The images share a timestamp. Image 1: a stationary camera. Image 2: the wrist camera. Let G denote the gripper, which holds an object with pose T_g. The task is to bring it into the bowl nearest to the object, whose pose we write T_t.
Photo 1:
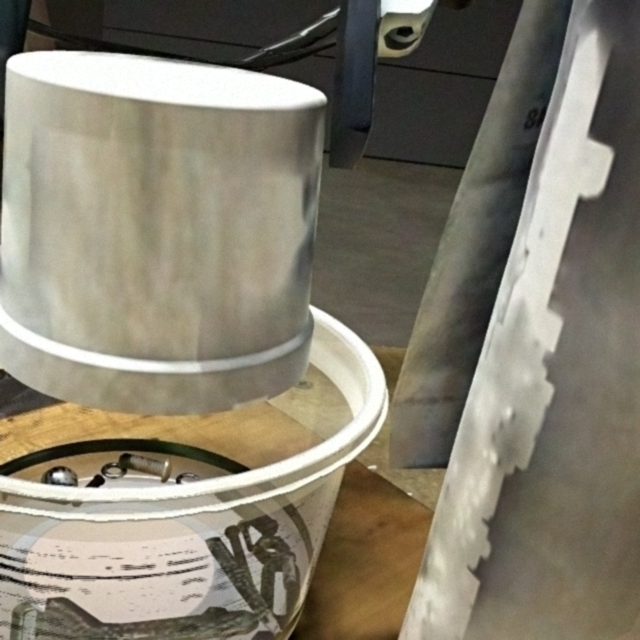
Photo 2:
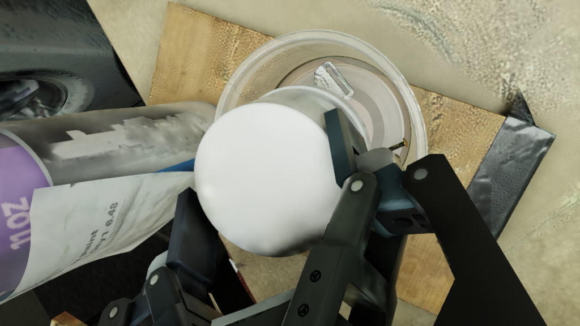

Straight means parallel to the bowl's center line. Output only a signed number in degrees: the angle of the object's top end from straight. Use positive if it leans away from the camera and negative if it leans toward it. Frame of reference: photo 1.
2
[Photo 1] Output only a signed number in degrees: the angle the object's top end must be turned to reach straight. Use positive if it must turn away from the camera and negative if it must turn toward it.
-2
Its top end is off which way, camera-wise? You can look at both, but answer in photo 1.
Away from the camera.
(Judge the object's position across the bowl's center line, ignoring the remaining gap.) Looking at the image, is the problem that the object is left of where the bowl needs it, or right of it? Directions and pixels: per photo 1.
It's right of it.
